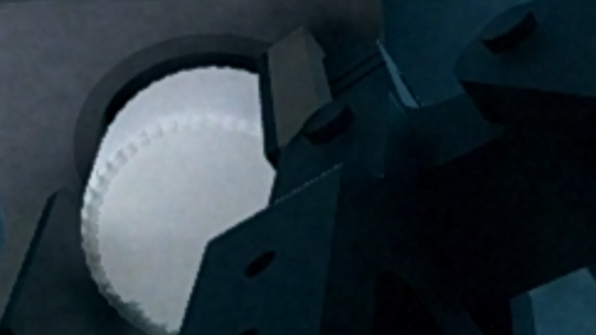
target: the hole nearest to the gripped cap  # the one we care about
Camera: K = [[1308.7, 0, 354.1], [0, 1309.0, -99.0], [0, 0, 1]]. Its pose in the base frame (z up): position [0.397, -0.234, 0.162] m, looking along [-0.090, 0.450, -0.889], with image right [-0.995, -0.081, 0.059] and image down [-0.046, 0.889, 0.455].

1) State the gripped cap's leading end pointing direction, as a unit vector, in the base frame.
[-0.01, 0.32, -0.95]

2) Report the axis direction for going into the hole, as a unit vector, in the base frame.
[0.00, 0.00, -1.00]

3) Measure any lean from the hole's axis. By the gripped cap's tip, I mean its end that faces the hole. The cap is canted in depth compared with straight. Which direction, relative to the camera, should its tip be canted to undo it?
Toward the camera

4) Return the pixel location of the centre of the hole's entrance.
[214, 151]

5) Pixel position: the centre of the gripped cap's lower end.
[214, 180]

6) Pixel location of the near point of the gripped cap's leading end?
[221, 65]

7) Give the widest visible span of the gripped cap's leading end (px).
237 px

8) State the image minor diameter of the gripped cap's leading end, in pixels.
224 px

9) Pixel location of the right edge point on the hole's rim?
[331, 155]

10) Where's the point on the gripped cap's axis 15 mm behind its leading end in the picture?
[209, 226]

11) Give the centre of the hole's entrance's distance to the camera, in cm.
17.4 cm

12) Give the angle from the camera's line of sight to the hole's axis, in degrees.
38°

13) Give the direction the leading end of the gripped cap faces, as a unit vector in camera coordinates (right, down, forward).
[-0.07, -0.15, 0.99]

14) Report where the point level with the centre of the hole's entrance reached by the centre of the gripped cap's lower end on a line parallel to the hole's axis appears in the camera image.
[215, 153]
